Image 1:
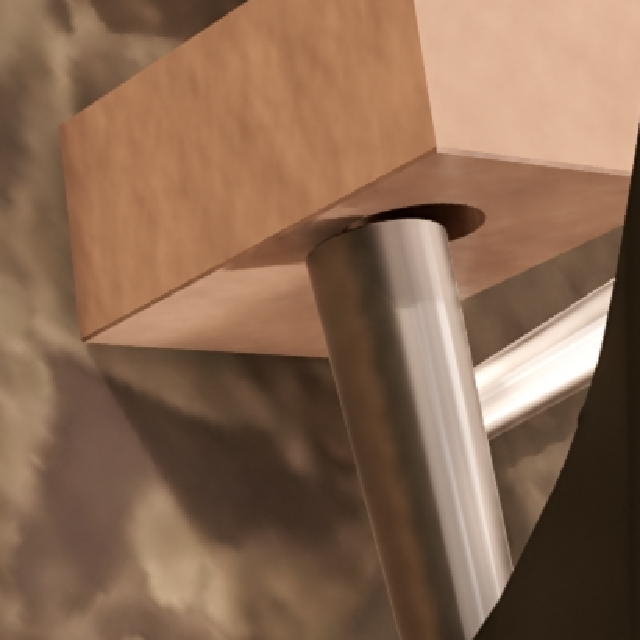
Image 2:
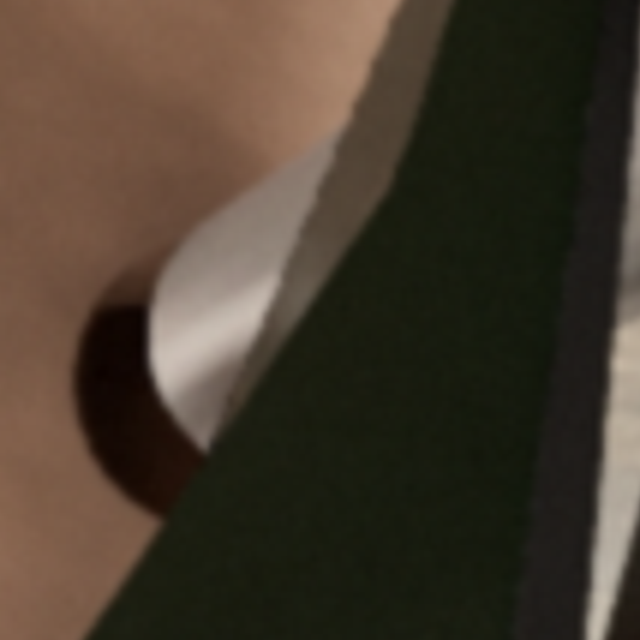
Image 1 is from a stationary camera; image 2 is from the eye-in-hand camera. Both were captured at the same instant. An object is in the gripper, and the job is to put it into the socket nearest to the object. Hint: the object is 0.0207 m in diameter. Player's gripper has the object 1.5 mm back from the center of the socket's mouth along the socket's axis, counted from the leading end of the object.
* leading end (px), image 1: (375, 244)
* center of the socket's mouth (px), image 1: (412, 228)
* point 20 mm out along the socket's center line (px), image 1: (432, 362)
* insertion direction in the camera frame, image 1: [-0.13, -0.94, 0.31]
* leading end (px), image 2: (288, 336)
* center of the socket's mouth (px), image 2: (221, 381)
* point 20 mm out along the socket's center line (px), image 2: (303, 326)
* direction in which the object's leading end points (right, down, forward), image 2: [-0.34, 0.30, 0.89]
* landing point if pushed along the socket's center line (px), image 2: (282, 340)
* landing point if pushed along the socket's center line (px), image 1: (373, 234)
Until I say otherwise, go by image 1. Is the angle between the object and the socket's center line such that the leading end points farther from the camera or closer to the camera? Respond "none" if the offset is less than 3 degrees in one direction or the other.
none
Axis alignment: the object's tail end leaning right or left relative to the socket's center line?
right
